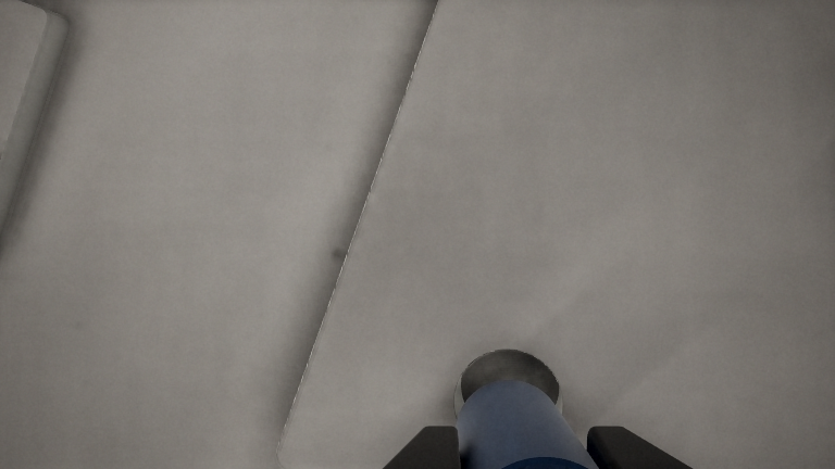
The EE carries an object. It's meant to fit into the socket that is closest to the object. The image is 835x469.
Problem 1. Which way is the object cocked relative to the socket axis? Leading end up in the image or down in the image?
down

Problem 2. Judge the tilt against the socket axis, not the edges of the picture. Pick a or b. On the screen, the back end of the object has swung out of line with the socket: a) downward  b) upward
b

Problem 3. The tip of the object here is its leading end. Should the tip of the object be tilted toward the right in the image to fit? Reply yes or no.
yes

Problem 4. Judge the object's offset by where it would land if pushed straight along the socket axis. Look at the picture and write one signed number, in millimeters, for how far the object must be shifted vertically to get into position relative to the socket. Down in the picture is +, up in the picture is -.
-3.4 mm

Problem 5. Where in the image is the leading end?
x=509, y=432

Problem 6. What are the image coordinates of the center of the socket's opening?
x=507, y=403

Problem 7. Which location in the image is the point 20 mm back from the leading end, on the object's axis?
x=519, y=464

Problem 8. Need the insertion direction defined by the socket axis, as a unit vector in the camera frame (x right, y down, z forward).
[0.13, -0.02, 0.99]

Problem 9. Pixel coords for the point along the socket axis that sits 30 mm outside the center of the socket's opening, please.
x=502, y=455

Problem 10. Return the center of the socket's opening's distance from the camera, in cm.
13.8 cm

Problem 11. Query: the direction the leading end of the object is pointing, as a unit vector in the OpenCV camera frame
[0.04, 0.03, 1.00]

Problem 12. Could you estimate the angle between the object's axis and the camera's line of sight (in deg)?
12°

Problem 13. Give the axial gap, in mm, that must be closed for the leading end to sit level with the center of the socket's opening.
Hard to tell when looking along the axis: probably 2 to 17 mm. A look from the side would help.

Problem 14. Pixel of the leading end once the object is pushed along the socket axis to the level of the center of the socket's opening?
x=509, y=425

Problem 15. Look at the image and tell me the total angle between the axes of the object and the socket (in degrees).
6°

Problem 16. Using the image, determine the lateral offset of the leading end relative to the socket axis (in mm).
3.4 mm
